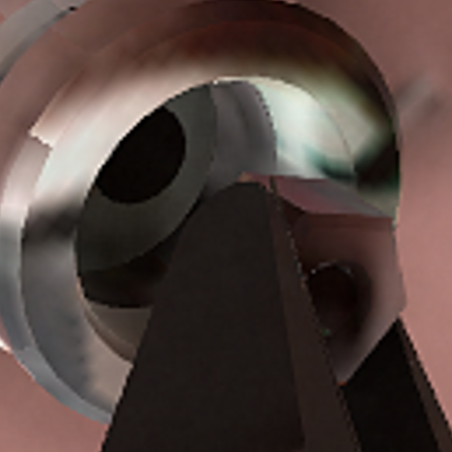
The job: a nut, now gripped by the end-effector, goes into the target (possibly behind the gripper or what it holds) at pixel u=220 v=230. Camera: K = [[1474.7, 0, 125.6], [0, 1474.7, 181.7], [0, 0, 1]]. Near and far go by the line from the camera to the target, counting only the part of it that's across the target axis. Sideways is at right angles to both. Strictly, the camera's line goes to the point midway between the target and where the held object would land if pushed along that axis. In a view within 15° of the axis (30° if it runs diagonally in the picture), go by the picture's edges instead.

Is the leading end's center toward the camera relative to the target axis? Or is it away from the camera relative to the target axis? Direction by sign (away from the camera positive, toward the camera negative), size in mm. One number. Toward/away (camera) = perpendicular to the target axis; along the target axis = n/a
+1.9
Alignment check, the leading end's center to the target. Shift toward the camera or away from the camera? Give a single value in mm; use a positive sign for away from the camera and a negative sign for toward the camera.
-1.9
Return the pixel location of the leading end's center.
(259,254)
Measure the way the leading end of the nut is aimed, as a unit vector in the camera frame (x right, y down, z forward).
[-0.45, -0.34, 0.83]
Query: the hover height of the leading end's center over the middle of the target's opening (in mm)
3.3
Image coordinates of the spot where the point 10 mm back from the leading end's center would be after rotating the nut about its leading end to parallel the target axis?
(328,307)
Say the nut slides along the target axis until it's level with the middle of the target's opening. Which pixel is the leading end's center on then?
(238,238)
